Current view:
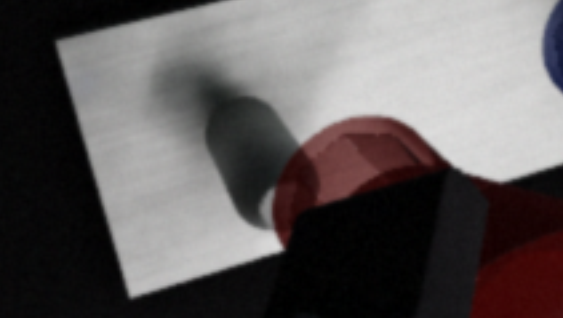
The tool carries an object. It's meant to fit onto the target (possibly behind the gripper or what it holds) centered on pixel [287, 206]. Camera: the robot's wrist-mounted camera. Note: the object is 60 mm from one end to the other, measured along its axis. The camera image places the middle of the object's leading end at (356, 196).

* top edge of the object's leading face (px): (358, 114)
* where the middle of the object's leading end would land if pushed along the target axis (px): (352, 190)
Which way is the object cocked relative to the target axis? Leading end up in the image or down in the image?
up
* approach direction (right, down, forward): [-0.35, -0.24, 0.91]
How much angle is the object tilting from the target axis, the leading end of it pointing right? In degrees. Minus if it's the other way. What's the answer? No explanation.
-5.9
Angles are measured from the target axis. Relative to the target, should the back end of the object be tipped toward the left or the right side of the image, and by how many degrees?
Toward the left side, 5.9 degrees
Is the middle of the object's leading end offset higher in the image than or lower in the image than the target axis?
higher
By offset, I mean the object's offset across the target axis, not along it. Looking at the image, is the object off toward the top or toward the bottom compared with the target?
It's off toward the top of the image.
